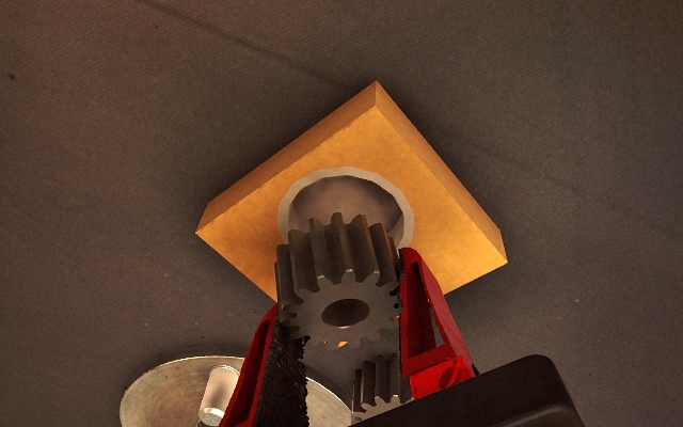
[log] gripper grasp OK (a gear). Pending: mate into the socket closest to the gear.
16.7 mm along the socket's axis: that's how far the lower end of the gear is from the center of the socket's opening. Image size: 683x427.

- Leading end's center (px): [334, 255]
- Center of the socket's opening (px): [345, 225]
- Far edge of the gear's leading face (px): [329, 293]
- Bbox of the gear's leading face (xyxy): [274, 211, 393, 293]
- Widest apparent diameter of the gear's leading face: 121 px
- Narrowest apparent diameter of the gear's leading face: 80 px
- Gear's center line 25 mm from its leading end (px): [345, 313]
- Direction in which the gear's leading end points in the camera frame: [-0.15, -0.69, 0.71]
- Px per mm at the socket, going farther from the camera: 2.1
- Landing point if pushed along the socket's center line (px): [338, 226]
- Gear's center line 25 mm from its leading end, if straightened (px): [328, 306]
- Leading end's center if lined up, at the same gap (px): [342, 254]
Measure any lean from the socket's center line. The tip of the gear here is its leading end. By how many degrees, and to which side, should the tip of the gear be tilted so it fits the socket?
13° to the right
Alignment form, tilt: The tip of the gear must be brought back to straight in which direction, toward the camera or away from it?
The tip must be brought back 7° away from the camera.
